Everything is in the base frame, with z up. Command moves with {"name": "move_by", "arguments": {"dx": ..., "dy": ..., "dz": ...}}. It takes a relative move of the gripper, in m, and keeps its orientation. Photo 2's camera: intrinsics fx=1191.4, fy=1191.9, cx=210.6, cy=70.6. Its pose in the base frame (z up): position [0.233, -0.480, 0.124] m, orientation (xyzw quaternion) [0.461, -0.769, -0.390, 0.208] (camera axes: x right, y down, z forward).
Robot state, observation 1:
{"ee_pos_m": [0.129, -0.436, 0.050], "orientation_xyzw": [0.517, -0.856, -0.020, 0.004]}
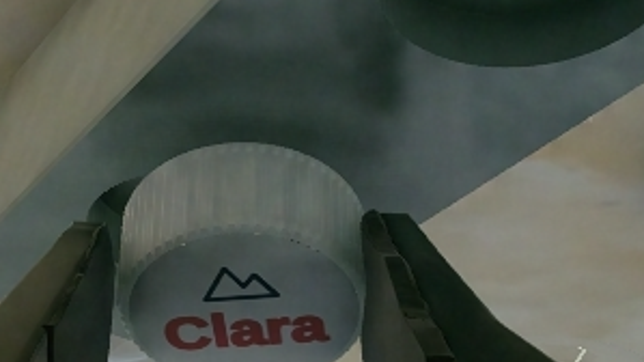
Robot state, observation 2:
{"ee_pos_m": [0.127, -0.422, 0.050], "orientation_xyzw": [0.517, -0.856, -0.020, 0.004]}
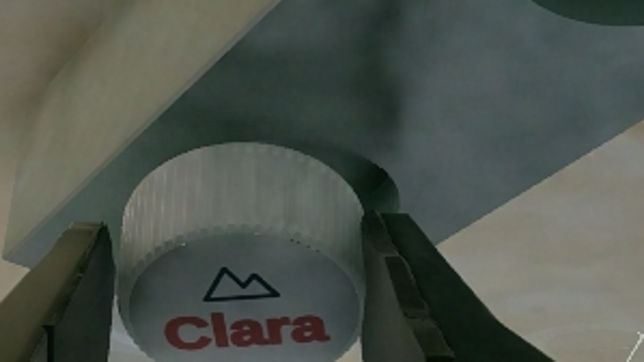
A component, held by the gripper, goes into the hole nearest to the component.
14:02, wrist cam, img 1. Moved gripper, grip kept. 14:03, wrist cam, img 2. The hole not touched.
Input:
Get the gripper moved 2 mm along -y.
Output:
{"name": "move_by", "arguments": {"dx": 0.000, "dy": -0.002, "dz": 0.000}}
